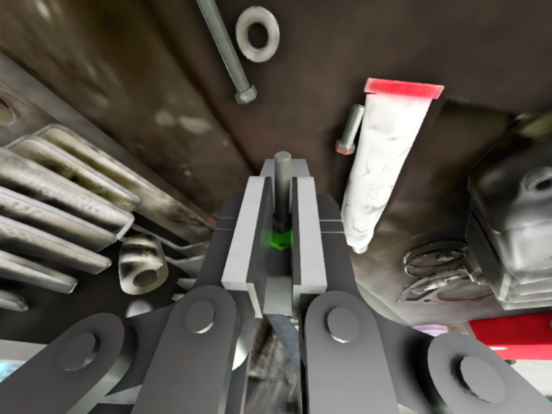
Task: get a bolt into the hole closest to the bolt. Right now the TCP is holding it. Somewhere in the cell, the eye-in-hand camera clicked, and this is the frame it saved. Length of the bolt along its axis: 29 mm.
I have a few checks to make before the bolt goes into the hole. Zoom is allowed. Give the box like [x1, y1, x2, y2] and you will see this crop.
[200, 100, 360, 260]
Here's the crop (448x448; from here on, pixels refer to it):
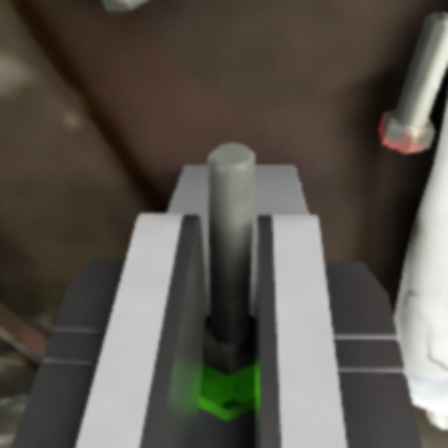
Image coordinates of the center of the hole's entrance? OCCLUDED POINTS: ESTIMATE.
(229, 368)
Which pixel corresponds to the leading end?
(229, 352)
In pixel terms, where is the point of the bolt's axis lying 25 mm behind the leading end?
(228, 194)
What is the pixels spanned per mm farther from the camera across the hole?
6.0
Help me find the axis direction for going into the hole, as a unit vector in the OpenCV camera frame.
[0.04, 0.68, 0.74]
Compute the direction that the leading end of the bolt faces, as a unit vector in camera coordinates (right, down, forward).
[0.03, 0.74, 0.67]
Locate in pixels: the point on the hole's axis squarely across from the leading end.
(229, 364)
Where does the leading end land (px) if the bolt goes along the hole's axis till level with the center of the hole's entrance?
(229, 356)
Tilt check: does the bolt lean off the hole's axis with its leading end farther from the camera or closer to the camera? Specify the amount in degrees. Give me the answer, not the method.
closer, 5 degrees
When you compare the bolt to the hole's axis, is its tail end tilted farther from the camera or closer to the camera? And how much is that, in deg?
farther, 5 degrees
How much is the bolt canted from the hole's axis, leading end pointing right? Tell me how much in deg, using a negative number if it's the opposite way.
-1
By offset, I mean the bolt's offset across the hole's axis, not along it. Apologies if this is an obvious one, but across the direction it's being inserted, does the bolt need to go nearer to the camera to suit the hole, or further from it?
nearer
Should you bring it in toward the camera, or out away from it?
In toward the camera
